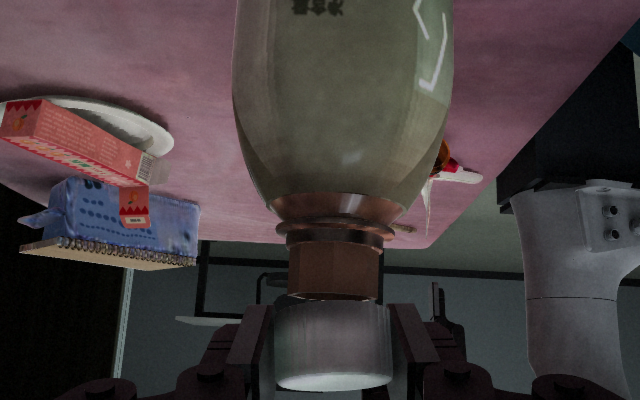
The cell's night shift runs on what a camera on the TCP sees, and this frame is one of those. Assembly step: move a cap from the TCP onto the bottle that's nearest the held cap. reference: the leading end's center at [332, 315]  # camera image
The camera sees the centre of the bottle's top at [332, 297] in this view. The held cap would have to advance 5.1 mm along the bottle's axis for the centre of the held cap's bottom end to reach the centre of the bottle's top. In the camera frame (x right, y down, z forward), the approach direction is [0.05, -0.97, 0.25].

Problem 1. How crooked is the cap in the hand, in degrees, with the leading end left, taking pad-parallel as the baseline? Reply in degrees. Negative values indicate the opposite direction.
1
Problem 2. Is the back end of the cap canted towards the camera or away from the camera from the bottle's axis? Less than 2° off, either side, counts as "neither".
Towards
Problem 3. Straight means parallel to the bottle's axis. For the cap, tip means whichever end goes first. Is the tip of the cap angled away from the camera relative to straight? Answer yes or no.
yes
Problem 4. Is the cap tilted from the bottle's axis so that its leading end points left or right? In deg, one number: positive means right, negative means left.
-5
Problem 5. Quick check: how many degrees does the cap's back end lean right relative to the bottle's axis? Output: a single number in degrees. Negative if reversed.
5
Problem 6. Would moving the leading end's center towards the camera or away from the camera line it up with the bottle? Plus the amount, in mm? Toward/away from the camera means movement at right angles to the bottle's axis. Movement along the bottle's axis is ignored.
Unclear from this view: somewhere between 3.0 mm away and 15.0 mm away. A closer look or another angle would help.
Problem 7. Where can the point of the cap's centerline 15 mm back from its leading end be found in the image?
[334, 377]
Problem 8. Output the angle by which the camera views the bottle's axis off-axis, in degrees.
84°
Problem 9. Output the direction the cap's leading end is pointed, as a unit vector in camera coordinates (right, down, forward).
[-0.03, -0.91, 0.42]
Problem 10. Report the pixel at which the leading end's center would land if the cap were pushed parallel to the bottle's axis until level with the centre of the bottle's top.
[333, 294]
